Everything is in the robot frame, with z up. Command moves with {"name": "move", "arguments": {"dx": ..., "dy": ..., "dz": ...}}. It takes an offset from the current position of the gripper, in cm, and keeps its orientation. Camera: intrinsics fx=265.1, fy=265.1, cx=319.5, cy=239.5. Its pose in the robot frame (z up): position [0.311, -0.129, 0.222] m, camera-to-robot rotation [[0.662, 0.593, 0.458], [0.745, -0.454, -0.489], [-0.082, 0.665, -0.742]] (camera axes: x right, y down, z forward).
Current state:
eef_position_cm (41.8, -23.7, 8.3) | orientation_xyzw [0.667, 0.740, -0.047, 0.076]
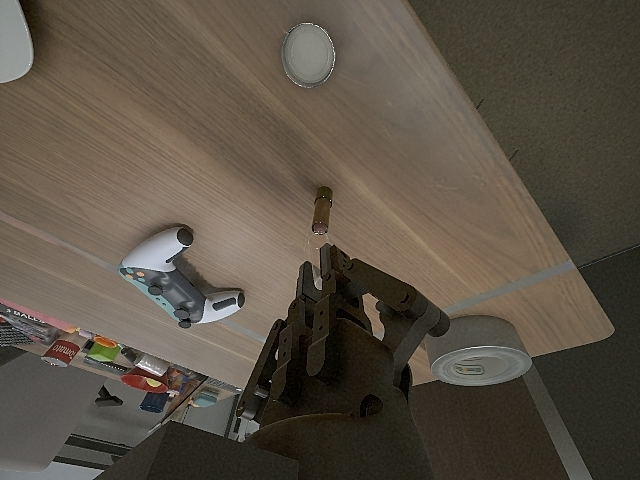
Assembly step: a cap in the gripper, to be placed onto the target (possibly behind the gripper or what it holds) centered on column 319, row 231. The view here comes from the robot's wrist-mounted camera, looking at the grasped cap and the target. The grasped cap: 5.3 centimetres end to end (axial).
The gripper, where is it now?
(41.8, -23.7, 8.3)

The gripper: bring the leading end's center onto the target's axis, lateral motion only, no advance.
{"name": "move", "arguments": {"dx": -0.4, "dy": 0.5, "dz": 0.0}}
